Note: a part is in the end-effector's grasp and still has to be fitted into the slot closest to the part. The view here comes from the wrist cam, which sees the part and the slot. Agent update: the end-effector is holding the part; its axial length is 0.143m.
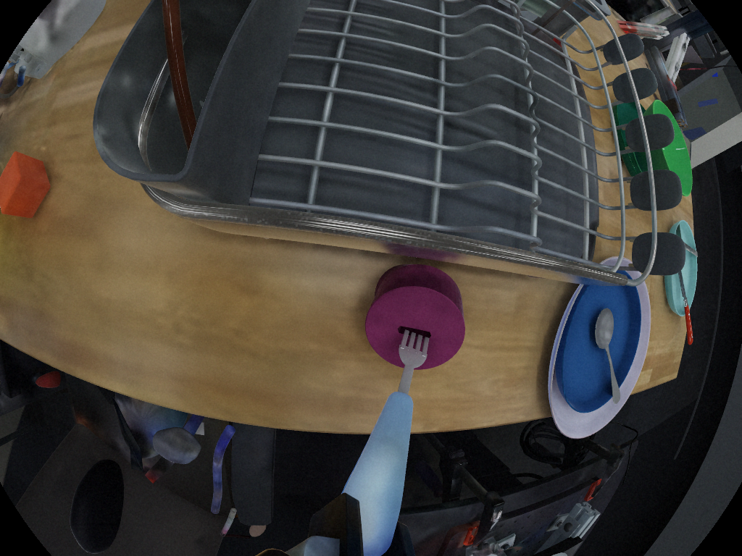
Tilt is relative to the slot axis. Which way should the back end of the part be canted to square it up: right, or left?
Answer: It should be canted right.
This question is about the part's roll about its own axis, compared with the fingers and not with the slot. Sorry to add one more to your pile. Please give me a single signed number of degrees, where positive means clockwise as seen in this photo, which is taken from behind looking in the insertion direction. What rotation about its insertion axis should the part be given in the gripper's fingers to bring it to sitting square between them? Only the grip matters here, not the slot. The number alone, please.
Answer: 24
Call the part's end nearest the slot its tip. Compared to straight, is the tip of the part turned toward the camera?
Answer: Yes
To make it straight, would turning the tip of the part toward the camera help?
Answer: No
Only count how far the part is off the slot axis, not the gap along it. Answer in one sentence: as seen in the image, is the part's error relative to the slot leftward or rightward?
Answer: Its error is rightward.
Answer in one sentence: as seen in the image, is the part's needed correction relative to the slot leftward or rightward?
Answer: Its needed correction is leftward.
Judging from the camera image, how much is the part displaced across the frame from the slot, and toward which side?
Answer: 2.1 mm toward the right
